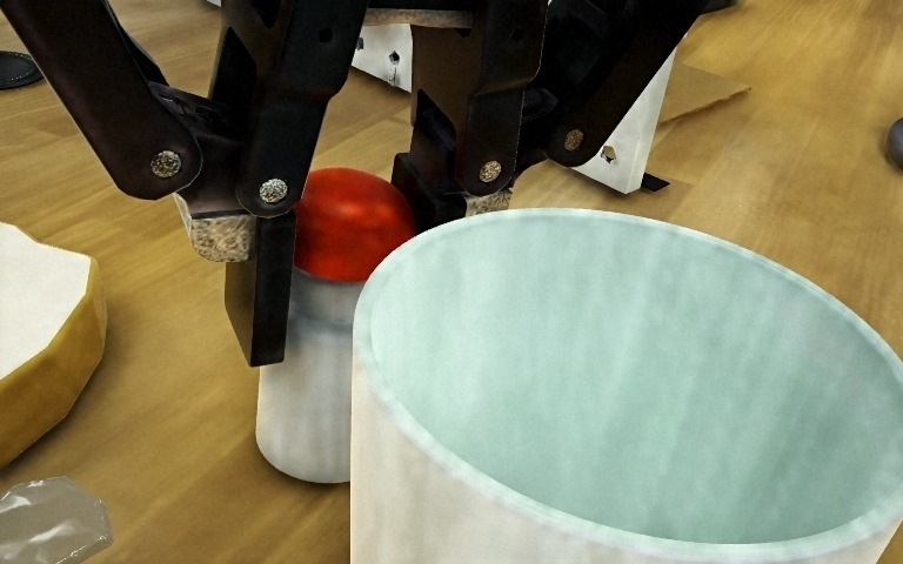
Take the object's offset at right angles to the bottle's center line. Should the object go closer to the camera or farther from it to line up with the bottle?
Farther

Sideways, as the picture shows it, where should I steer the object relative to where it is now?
Further left

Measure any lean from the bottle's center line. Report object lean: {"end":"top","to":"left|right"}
{"end":"top","to":"right"}

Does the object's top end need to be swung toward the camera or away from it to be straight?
The top end needs to be swung away from the camera.

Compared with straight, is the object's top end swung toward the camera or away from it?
The top end is swung toward the camera.
